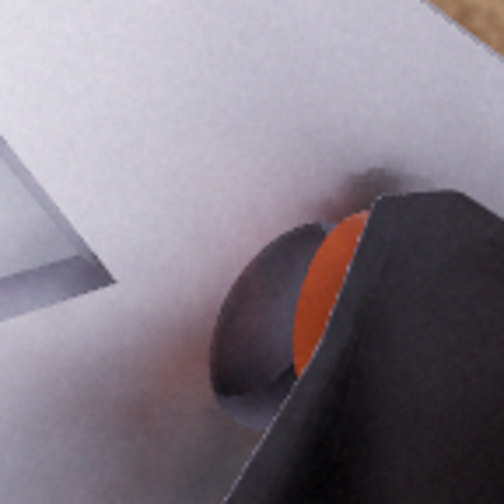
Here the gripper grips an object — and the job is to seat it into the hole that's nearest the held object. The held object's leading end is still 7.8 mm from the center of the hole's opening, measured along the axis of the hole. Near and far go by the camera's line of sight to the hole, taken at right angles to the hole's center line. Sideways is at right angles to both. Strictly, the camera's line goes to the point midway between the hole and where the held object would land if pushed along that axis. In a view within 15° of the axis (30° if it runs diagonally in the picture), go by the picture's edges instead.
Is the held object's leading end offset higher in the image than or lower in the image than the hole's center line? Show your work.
Leading end at (351, 307), hole at (300, 325)
Gap along the axis ≈ 7.8 mm
Pushed straight in, it lands at (316, 288)
Its miss has a component of 40.2 px up in the image
Scale that way ≈ 7.08 px/mm
Offset = 40.2 / 7.08 = 5.7 mm
Final answer: higher
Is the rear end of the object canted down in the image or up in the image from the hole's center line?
up
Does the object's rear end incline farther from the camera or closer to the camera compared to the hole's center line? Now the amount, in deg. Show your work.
If it were straight, the object would be seen about 49° from end-on
It's seen about 59° from end-on
Its rear end leans 59 - 49 = 10° farther from the camera, so its leading end points closer to the camera
Final answer: 10 degrees farther
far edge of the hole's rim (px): (359, 356)
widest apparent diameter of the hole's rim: 223 px
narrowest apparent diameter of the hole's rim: 145 px
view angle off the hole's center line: 47 degrees
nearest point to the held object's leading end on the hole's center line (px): (335, 346)
